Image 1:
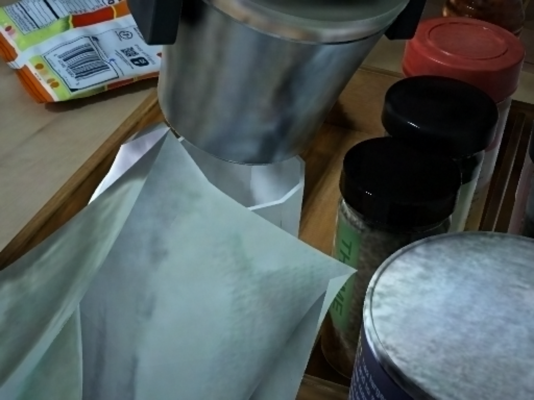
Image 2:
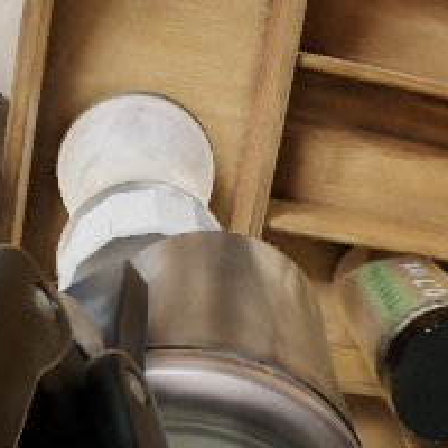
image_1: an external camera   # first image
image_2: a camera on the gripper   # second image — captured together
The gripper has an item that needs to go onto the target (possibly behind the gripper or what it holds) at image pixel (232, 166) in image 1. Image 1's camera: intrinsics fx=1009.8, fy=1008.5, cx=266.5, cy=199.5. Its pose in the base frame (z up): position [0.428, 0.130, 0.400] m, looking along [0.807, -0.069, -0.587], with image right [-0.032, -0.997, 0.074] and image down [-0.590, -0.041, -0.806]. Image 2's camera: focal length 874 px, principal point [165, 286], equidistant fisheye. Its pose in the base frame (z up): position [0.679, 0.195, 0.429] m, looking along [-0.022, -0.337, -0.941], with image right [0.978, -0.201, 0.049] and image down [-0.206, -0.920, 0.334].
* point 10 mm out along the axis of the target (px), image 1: [234, 137]

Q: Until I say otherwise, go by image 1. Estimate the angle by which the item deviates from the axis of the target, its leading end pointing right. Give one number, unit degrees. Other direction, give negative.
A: -11

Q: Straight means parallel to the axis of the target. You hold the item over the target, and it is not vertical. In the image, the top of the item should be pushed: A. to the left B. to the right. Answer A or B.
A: A
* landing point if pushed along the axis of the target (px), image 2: [209, 305]
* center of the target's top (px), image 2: [146, 313]
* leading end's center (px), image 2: [214, 323]
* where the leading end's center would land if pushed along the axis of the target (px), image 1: [236, 138]
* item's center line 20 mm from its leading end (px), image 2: [207, 378]

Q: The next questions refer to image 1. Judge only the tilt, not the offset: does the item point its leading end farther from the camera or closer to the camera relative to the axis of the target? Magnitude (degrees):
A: 12° farther

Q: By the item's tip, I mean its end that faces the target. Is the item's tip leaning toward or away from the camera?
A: It's leaning away from the camera.
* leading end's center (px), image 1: [238, 105]

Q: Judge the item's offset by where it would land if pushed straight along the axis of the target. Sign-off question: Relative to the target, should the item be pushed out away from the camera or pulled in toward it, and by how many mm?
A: In toward the camera, 15.1 mm

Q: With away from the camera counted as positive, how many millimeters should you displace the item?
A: -15.1 mm
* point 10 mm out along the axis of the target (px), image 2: [147, 329]
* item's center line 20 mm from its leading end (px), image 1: [255, 54]

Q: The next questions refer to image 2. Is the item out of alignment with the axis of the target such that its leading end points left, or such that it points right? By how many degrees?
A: 12° right

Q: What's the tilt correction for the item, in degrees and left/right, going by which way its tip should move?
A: 12° left
